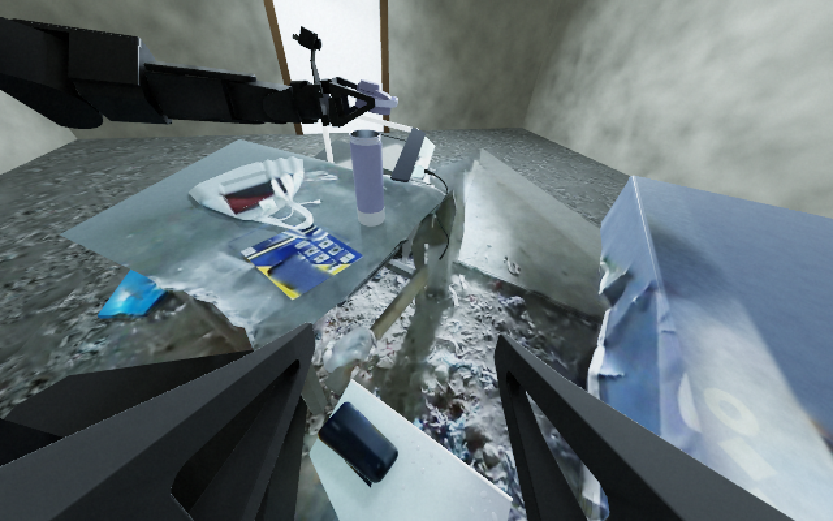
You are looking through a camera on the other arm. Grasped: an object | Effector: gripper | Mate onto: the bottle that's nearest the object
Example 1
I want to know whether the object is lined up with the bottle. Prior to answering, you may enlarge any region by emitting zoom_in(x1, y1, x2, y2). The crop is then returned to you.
zoom_in(310, 40, 450, 180)
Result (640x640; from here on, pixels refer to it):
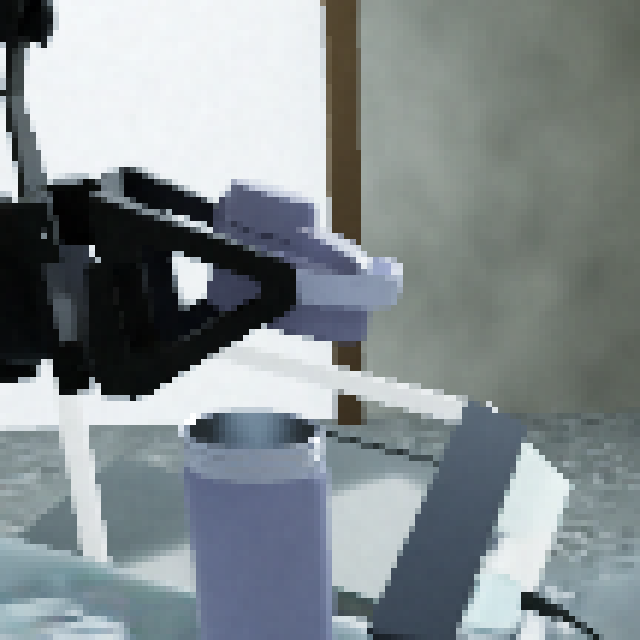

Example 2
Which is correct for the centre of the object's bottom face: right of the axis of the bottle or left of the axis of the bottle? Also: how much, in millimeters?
Hard to tell from this view: probably between 16.0 mm right and 28.0 mm right. A closer look or another angle would help.

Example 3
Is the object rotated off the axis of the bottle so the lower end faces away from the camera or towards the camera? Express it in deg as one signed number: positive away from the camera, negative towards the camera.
-1

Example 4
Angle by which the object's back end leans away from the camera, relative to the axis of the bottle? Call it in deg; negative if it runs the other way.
+1

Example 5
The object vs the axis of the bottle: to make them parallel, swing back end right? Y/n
no

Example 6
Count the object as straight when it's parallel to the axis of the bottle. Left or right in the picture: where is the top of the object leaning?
Right

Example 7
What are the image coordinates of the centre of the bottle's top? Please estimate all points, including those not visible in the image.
(252, 427)

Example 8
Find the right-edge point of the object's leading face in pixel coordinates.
(366, 337)

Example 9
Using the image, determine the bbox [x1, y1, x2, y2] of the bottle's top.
[180, 408, 323, 449]

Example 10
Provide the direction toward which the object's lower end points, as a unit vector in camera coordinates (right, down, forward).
[-0.23, 0.75, 0.62]

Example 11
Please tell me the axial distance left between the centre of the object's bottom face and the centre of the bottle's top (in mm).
41.4 mm

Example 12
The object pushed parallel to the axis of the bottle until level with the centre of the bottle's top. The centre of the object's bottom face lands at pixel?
(293, 421)

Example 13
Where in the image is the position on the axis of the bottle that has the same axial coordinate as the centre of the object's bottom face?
(244, 322)
